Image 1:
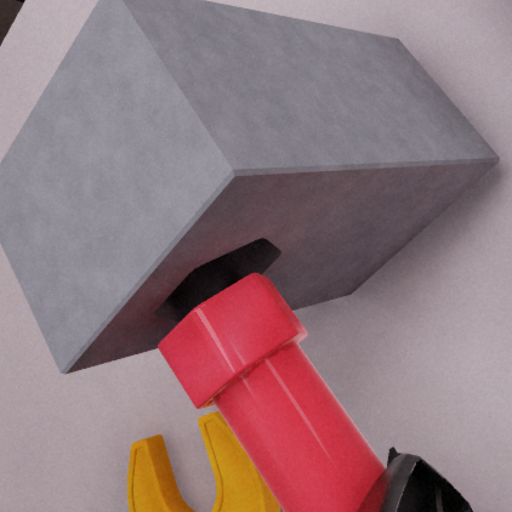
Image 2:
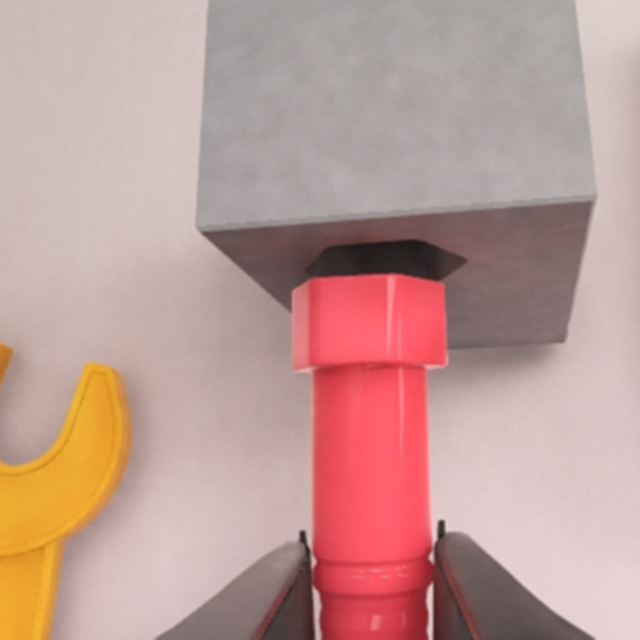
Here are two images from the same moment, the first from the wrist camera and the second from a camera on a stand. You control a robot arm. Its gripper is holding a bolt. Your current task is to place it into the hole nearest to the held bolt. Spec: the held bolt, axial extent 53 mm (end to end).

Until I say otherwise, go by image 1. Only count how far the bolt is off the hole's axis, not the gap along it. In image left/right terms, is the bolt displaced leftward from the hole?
Yes
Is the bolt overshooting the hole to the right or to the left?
left
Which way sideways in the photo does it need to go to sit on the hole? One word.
right
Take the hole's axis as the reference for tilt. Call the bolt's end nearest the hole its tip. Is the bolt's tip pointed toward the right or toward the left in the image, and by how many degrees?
Toward the left, 4°
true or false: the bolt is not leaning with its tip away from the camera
true
